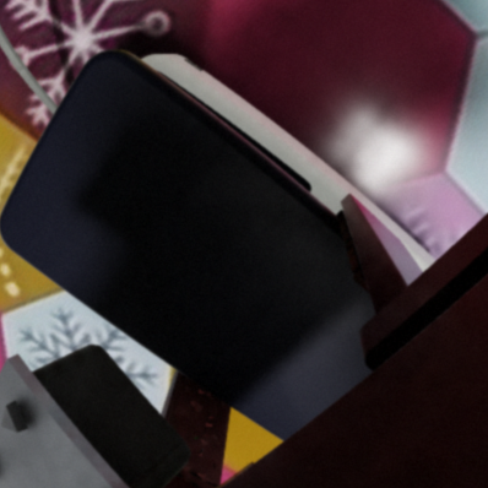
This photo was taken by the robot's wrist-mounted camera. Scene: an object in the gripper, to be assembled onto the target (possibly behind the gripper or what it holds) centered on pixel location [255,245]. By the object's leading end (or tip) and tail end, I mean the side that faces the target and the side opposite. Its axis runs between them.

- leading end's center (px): (240, 284)
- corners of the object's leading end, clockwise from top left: (111, 37), (476, 347), (331, 459), (0, 226)
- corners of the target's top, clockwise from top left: (145, 54), (453, 299), (340, 398), (58, 199)
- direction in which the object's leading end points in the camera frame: [0.08, -0.51, 0.86]
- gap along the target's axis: 25.7 mm
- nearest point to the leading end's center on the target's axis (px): (246, 276)
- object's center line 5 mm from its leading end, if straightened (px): (237, 291)
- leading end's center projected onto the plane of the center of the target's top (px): (250, 251)
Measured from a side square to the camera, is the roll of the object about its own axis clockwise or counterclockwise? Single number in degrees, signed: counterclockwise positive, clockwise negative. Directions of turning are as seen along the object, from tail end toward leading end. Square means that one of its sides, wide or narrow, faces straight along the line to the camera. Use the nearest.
-26
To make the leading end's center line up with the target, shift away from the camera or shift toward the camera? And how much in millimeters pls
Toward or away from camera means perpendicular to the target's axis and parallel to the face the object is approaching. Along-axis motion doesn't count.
toward, 3.1 mm
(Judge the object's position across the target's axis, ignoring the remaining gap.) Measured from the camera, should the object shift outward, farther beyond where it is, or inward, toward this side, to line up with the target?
Inward
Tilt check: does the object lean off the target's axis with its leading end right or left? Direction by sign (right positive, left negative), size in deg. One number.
-2
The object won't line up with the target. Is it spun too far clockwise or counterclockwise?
It's spun 2° too far clockwise.
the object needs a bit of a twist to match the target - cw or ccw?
ccw
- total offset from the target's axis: 3.3 mm
